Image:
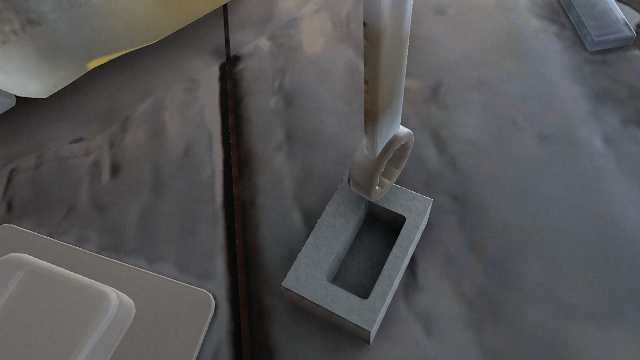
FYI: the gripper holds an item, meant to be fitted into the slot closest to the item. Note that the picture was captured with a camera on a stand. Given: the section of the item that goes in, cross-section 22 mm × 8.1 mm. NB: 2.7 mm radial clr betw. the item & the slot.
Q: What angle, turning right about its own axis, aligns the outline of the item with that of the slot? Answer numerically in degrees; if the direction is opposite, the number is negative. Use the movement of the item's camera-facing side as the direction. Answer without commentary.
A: 9
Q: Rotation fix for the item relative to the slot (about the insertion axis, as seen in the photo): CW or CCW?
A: CCW
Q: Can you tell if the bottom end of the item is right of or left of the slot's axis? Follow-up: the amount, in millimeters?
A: right, 3.5 mm
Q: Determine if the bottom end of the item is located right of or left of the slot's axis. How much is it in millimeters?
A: right, 3.5 mm
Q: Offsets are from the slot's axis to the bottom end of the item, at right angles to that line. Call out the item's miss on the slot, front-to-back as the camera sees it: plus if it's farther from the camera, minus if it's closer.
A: +20.4 mm
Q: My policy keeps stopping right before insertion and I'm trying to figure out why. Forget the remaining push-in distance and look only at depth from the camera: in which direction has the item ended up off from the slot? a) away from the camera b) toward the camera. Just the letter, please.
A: a
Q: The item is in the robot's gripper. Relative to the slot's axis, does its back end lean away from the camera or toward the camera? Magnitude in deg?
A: 0 degrees
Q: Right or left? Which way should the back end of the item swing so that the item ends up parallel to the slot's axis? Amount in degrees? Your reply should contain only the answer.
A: 0 degrees
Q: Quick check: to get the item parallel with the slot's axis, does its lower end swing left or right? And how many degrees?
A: 0 degrees
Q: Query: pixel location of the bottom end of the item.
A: (379, 181)
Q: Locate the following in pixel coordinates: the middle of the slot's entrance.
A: (366, 247)
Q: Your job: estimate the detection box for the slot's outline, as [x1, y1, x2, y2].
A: [322, 199, 407, 301]
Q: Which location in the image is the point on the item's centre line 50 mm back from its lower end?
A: (383, 58)
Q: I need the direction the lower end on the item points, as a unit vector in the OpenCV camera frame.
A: [0.10, 0.51, 0.85]
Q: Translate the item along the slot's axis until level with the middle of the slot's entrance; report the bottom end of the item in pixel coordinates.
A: (379, 184)
